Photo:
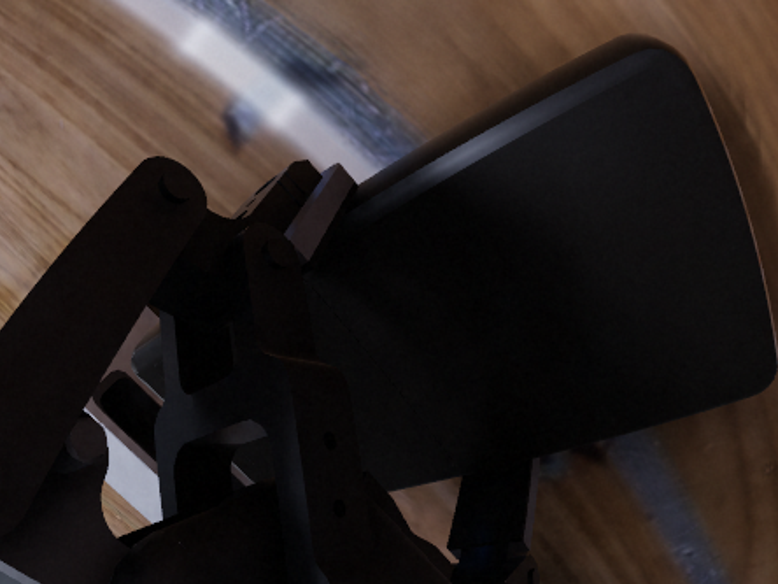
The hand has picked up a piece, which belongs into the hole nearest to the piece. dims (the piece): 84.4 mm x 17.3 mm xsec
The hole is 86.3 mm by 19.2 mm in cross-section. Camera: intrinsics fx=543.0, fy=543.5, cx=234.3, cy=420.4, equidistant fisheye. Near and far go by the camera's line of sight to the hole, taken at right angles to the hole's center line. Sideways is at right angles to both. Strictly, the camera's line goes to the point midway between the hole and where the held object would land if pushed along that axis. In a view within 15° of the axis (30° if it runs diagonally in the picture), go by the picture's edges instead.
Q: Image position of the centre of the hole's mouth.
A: [192, 464]

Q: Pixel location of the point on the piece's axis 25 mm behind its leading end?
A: [263, 410]

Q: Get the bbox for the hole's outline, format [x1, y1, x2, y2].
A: [94, 373, 280, 555]

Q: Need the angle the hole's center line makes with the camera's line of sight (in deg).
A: 37.7

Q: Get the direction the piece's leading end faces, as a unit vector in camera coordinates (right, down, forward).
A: [-0.63, 0.25, 0.73]

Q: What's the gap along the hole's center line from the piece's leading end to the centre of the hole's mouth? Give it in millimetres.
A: 22.1 mm

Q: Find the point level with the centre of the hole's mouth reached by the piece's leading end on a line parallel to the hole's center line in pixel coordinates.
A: [185, 453]

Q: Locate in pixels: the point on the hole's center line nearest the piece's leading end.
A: [223, 442]

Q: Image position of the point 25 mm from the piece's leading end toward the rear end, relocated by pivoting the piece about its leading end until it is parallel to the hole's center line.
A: [257, 397]

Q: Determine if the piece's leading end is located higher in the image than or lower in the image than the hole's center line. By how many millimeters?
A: 5.1 mm higher

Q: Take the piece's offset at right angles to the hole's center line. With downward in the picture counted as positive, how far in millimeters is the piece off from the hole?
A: -5.1 mm

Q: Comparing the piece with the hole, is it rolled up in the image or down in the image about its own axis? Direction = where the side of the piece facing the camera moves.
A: Down

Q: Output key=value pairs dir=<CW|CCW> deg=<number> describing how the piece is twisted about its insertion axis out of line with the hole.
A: dir=CCW deg=8.1
